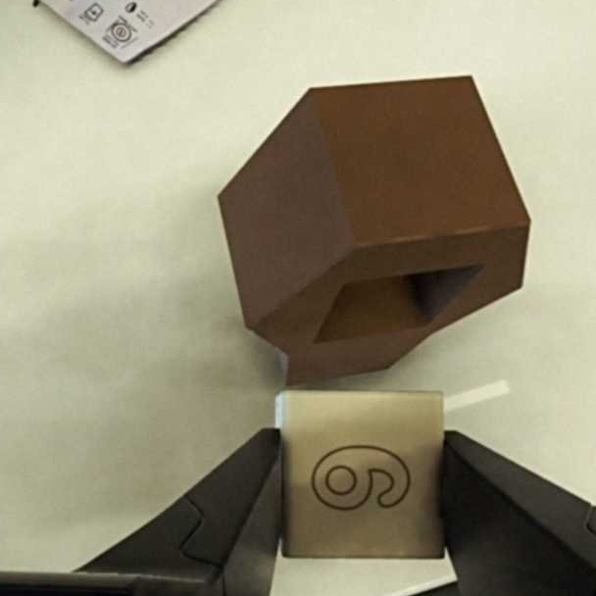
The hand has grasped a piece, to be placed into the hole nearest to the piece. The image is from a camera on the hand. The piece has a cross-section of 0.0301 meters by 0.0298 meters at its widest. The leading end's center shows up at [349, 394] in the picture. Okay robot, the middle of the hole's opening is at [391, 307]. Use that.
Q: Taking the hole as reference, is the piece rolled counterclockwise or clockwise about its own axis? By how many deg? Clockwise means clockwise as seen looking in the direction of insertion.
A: 6° counterclockwise
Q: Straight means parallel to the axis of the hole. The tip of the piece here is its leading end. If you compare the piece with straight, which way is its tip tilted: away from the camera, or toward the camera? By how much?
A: Toward the camera, 9 degrees
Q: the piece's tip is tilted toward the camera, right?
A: yes
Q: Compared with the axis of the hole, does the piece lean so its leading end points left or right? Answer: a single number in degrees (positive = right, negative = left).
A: 15
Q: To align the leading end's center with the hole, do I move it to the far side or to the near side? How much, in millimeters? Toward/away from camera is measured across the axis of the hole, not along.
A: 12.1 mm to the far side
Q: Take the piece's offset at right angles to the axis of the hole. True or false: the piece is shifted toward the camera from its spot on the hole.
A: True
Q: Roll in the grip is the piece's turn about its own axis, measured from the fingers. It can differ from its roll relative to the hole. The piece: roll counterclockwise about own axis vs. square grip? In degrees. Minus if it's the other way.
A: -5
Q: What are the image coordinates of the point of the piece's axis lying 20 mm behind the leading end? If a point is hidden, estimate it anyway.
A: [349, 491]
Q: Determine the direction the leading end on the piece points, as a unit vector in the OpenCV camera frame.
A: [0.01, -1.00, 0.07]
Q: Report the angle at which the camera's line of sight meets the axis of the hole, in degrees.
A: 69
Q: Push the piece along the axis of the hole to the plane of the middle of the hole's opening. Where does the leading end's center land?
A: [326, 307]
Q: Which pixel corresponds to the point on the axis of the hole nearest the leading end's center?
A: [415, 389]
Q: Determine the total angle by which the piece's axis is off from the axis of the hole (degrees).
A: 18
